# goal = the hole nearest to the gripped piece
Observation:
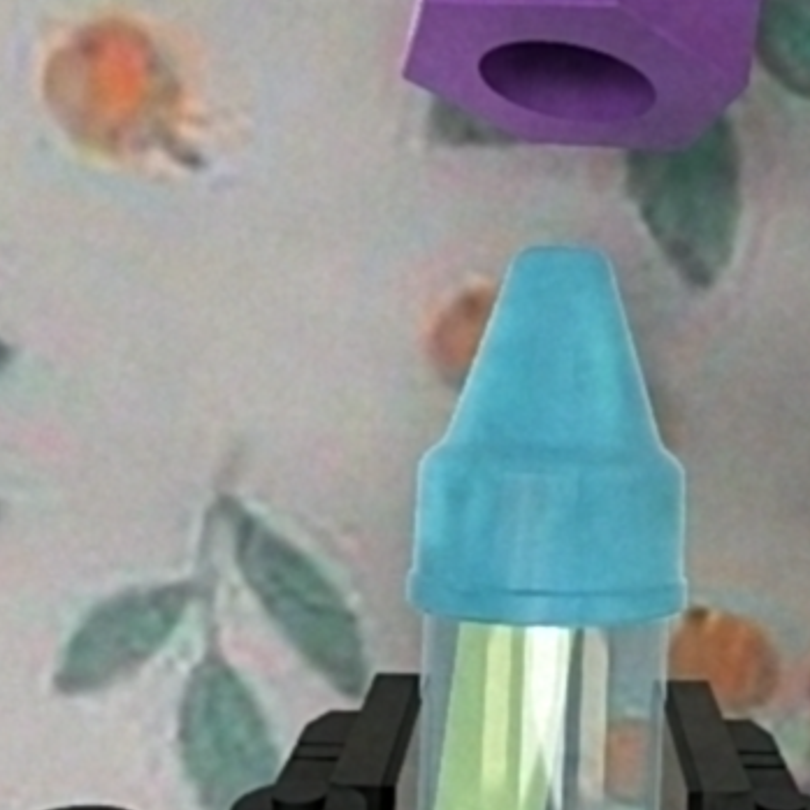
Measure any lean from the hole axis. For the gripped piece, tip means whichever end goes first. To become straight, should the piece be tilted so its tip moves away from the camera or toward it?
It should be tilted so its tip moves away from the camera.
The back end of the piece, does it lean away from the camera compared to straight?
Yes
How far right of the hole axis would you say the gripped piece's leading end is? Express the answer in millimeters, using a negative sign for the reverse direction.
3
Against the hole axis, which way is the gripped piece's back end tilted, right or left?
right
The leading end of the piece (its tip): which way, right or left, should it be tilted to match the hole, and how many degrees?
Right, 7°
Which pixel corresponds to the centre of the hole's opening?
(567, 84)
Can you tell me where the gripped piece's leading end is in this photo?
(561, 251)
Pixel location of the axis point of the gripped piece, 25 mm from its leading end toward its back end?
(553, 459)
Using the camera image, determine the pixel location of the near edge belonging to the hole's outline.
(573, 44)
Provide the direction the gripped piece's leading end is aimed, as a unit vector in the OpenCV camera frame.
[0.04, -1.00, 0.03]
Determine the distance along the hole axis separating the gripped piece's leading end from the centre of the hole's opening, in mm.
22
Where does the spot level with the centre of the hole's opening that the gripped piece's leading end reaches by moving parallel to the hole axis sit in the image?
(590, 87)
